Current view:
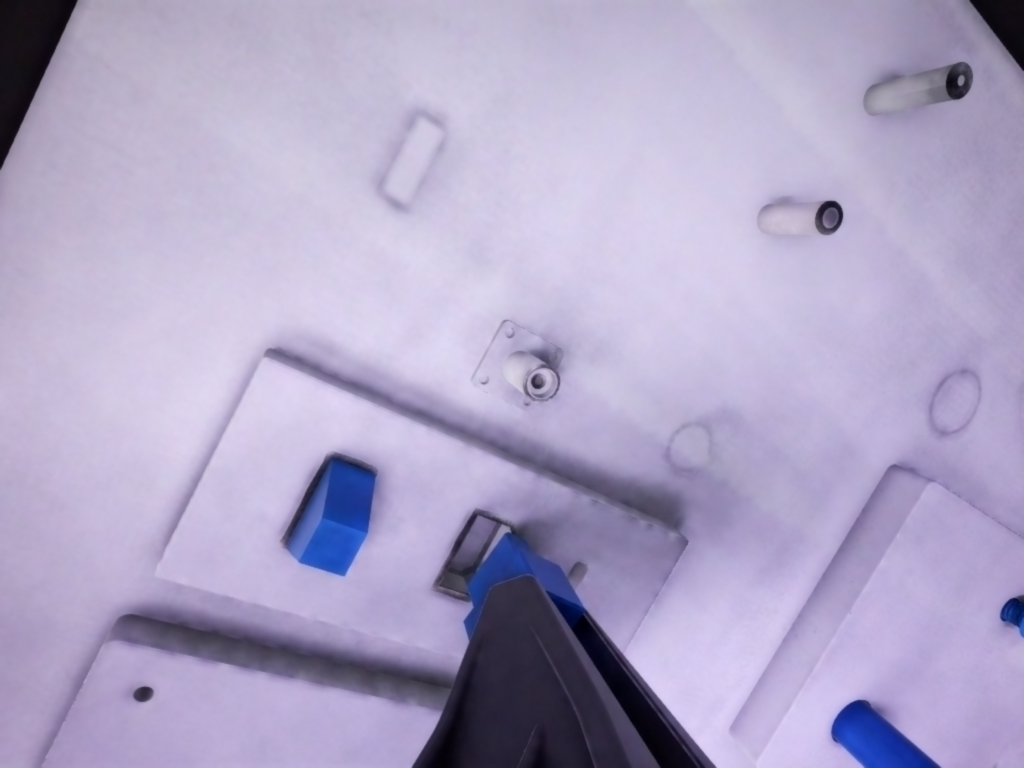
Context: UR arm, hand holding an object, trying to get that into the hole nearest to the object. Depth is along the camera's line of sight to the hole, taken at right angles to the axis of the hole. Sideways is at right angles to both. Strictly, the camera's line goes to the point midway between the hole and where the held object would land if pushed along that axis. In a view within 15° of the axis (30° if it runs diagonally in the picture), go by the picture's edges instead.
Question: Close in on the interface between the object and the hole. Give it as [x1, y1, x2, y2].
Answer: [450, 470, 620, 640]
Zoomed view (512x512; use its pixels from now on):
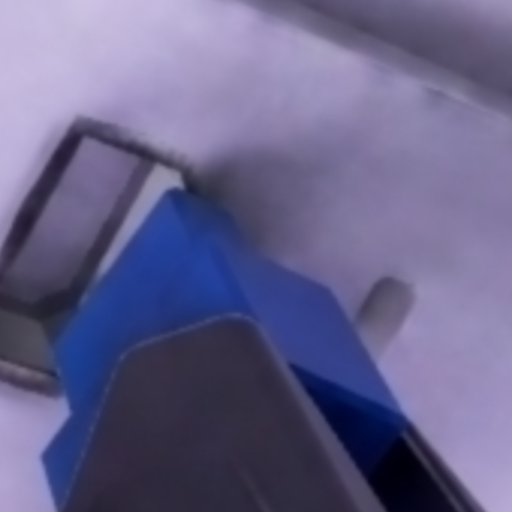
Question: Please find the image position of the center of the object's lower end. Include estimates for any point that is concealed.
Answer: (149, 288)
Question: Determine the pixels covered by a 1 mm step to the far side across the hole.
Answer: 10.7
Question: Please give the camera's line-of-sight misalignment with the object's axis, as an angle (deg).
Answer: 38°
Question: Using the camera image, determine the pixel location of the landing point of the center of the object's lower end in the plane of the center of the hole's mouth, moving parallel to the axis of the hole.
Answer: (138, 267)
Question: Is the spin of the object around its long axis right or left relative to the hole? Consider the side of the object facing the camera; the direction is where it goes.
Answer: Right
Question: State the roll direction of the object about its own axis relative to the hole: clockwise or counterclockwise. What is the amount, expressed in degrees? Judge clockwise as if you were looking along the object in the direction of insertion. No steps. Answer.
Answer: Clockwise, 5°
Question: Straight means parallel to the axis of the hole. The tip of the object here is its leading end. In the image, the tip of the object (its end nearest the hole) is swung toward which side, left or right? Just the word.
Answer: right
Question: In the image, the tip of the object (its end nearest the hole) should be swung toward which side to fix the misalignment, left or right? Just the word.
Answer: left
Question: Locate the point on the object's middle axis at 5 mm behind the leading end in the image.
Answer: (166, 327)
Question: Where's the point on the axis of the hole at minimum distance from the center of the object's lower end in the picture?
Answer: (97, 286)
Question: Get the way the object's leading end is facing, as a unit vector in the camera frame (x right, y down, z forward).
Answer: [-0.27, -0.30, 0.92]
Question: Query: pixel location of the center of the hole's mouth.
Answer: (87, 264)
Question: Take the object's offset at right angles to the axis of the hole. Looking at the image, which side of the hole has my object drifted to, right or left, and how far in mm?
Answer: Right, 3 mm
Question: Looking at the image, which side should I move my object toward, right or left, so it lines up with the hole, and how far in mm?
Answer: Left, 3 mm
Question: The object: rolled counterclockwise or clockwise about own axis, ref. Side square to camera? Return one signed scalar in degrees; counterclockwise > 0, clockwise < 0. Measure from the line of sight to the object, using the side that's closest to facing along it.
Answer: +35
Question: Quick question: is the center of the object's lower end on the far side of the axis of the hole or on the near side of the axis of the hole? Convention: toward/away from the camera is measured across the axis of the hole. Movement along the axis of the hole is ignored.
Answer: Far side
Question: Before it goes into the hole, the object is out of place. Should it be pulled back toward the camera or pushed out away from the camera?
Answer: Pulled back
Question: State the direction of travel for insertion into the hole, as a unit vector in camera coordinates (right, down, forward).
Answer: [-0.31, -0.25, 0.92]
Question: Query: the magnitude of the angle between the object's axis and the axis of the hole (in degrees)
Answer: 4°
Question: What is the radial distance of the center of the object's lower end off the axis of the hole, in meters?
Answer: 0.004 m
